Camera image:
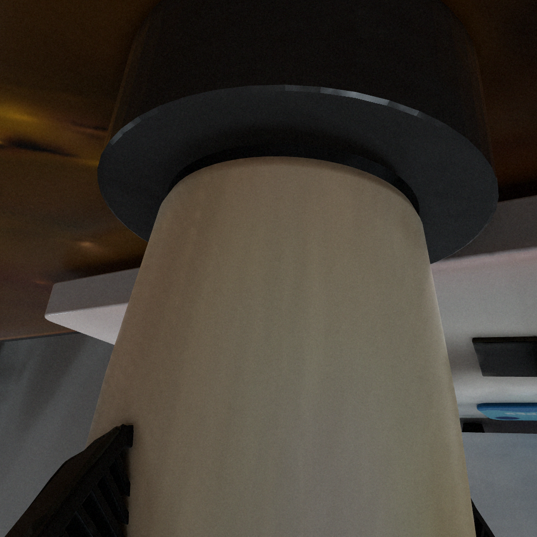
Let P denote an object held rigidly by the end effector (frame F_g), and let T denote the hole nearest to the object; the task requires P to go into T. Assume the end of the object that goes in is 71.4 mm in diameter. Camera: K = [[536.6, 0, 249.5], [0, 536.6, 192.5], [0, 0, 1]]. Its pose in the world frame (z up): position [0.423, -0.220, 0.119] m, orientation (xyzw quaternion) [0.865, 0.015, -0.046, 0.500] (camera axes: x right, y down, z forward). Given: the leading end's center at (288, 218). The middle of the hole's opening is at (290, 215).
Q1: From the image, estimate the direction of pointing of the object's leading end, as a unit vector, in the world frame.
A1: [0.00, 0.02, -1.00]
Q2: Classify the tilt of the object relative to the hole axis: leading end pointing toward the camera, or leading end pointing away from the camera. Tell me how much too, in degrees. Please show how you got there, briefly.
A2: If it were straight, the object would be seen about 63° from end-on
It's seen about 64° from end-on
Its rear end leans 64 - 63 = 1° away from the camera, so its leading end points toward the camera
Answer: Toward, 1°
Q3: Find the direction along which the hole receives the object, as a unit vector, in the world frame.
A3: [0.00, 0.00, -1.00]
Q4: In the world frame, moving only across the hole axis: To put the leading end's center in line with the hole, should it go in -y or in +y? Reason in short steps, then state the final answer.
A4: Move right ≈ 0.3 mm, along [1.00, 0.01, 0.00]
Move away from the camera ≈ 14.7 mm, along [0.01, -1.00, 0.00]
y: 0.3 × 0.01 + 14.7 × -1.0 = -14.7 mm
Answer: -y
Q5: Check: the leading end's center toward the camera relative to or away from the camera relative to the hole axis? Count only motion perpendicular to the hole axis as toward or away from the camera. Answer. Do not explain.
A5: Toward
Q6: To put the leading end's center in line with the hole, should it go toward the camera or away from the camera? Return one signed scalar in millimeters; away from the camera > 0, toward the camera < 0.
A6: 14.7
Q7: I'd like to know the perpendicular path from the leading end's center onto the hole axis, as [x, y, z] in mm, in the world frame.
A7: [0.5, -14.7, 0.0]
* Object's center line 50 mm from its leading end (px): (275, 419)
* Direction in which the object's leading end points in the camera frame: [0.09, -0.87, 0.48]
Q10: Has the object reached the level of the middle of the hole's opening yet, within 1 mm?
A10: No
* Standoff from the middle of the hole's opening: 8.5 mm
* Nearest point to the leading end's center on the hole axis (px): (288, 241)
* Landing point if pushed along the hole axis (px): (290, 190)
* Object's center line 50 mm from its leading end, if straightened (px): (275, 419)
